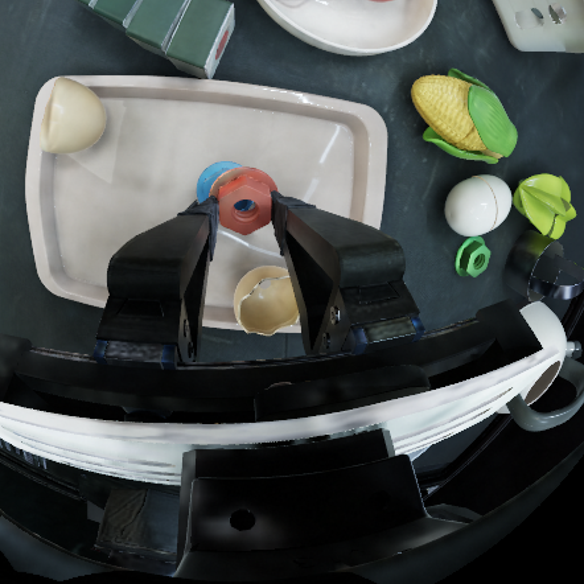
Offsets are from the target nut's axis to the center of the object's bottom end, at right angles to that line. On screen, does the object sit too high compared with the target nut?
Yes

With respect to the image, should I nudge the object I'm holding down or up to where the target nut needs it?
down

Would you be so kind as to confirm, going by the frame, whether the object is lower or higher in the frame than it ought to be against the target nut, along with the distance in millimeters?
Higher, 1.6 mm

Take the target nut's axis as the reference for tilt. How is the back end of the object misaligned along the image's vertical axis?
Tilted down

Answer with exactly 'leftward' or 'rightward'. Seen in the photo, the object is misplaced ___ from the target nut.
rightward
